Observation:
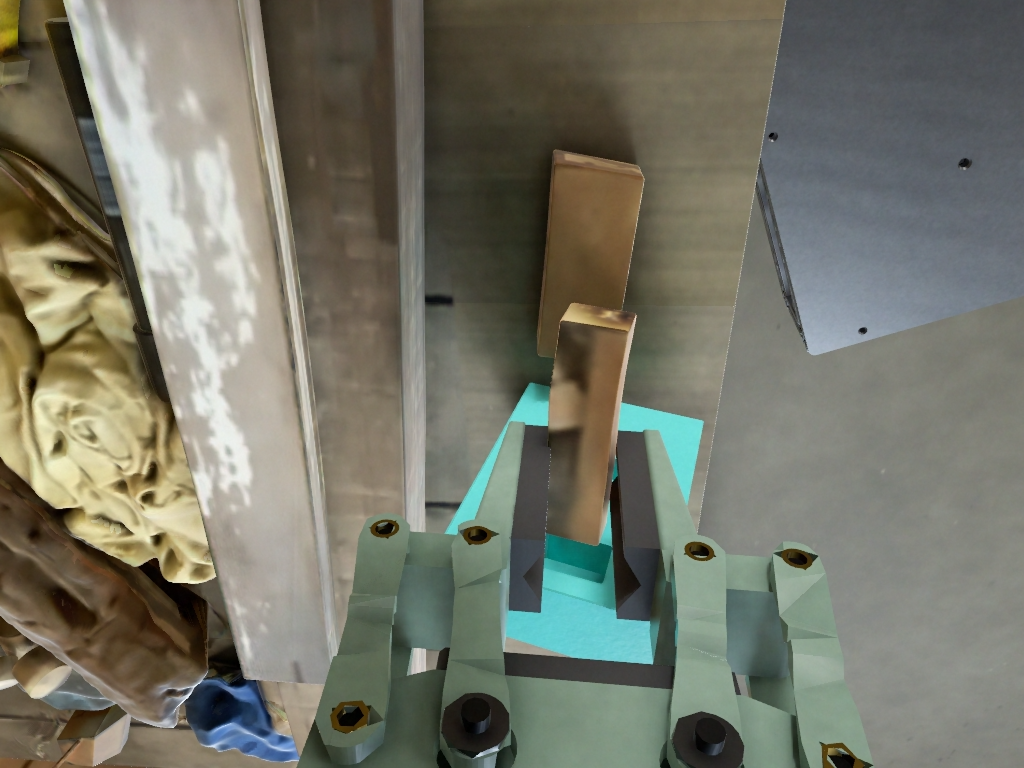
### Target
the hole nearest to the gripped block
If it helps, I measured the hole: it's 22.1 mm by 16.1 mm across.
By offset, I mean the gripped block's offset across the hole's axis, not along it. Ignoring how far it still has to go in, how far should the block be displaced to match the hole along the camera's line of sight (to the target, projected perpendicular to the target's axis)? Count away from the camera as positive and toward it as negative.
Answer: +3 mm

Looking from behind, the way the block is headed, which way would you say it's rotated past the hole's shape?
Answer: Clockwise.

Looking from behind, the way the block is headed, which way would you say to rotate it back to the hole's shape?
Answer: Counterclockwise.

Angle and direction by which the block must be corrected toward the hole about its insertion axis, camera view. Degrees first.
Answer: 2.4° counterclockwise

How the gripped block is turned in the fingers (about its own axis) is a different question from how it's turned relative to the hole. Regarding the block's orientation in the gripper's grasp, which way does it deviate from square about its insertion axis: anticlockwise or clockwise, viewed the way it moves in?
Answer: Clockwise

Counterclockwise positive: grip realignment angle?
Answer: +16.2°

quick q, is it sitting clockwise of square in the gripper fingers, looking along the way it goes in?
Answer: yes
